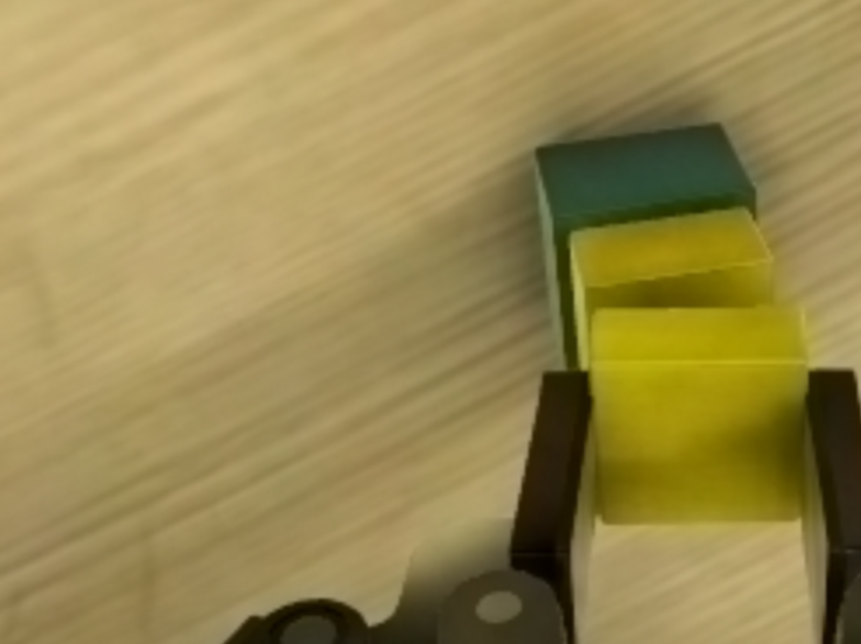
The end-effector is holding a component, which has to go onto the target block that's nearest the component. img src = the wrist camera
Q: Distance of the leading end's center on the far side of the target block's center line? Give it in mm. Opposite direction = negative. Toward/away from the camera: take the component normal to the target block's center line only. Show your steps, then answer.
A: Leading end at (699, 388), target block at (685, 366)
Gap along the axis ≈ 12.2 mm
Pushed straight on, it lands at (681, 339)
Its miss has a component of 26.9 px toward the camera
Scale that way ≈ 5.49 px/mm
Offset = 26.9 / 5.49 = 4.9 mm
Answer: -4.9
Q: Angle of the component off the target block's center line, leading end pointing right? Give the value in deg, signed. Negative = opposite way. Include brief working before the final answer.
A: Leading end at (699, 388)
10 mm back along its center line: (699, 444)
If it were straight, that would be at (715, 432)
The difference has a component of 19.3 px left
At about 7.55 px/mm, that's 19.3 / 7.55 = 2.6 mm
Its rear end leans asin(2.6 / 10) = 15° that way, so its leading end points right
Answer: +15
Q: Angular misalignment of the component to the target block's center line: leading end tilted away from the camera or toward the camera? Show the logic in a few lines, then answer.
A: Leading end at (699, 388)
10 mm back along its center line: (699, 444)
If it were straight, that would be at (715, 432)
The difference has a component of 6.7 px away from the camera
At about 5.82 px/mm, that's 6.7 / 5.82 = 1.2 mm
Its rear end leans asin(1.2 / 10) = 7° that way, so its leading end points toward the camera
Answer: toward
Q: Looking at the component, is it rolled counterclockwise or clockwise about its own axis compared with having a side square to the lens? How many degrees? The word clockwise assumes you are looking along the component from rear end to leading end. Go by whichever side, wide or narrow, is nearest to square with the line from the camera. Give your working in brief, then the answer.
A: Across its leading end, its midline runs from (598, 389) to (800, 387)
Square to the camera, that would run from (598, 389) to (800, 388)
So it's rolled about 1° counterclockwise
Answer: 1° counterclockwise
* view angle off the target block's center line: 37°
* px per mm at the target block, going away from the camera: 5.4
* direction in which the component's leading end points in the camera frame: [-0.04, -0.60, 0.80]
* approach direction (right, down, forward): [-0.26, -0.44, 0.86]
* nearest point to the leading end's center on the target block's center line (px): (703, 416)
